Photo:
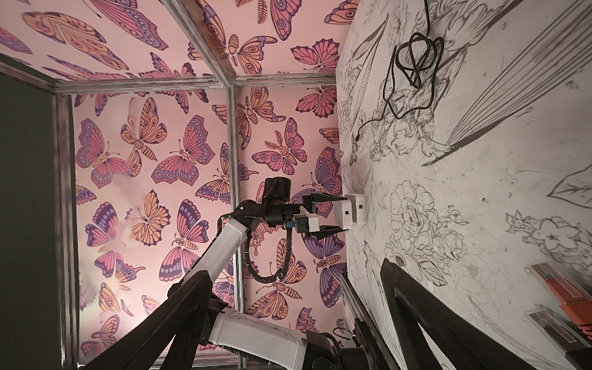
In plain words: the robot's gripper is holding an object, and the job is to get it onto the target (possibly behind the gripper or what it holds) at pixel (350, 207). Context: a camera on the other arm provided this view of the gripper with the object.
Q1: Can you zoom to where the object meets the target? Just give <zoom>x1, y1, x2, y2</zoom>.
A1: <zoom>290, 160, 390, 260</zoom>
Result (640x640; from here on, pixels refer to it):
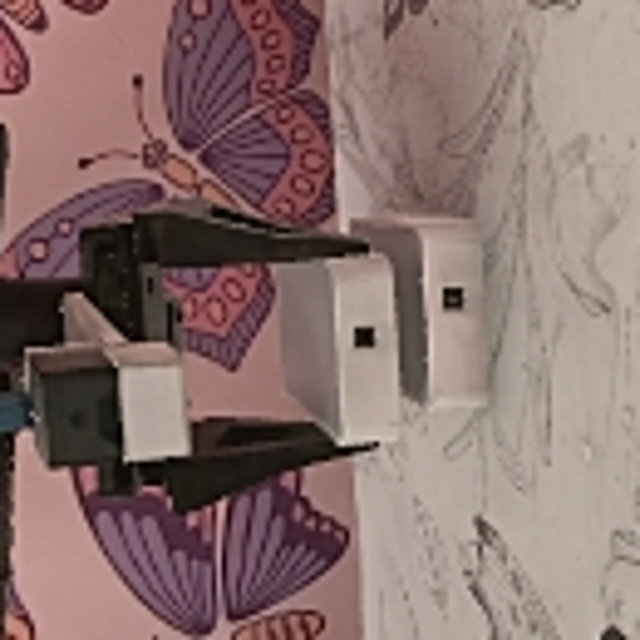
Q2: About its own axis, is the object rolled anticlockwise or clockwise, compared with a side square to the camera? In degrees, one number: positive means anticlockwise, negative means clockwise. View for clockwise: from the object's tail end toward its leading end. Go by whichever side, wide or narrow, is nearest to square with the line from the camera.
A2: -9
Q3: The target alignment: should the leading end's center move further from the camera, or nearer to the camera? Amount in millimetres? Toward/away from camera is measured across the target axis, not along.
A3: Unclear from this view: somewhere between 11 mm nearer and 16 mm further. A closer look or another angle would help.
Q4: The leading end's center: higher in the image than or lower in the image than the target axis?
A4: Lower
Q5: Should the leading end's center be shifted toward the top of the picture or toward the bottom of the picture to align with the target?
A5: Up
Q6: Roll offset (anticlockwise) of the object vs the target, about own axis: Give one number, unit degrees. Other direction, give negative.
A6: -2
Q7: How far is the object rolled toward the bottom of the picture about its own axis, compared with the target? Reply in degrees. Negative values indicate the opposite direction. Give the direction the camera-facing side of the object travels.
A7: 2
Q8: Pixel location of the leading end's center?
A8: (360, 330)
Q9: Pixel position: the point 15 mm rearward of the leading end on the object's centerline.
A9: (322, 333)
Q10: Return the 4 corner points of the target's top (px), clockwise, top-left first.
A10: (345, 216), (421, 220), (433, 414), (355, 373)
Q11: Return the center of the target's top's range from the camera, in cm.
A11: 48.9 cm
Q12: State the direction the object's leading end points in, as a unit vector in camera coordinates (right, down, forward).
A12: [1.00, -0.07, 0.02]
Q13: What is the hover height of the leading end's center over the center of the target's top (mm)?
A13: 9 mm
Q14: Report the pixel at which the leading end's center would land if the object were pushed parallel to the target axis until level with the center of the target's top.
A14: (383, 329)
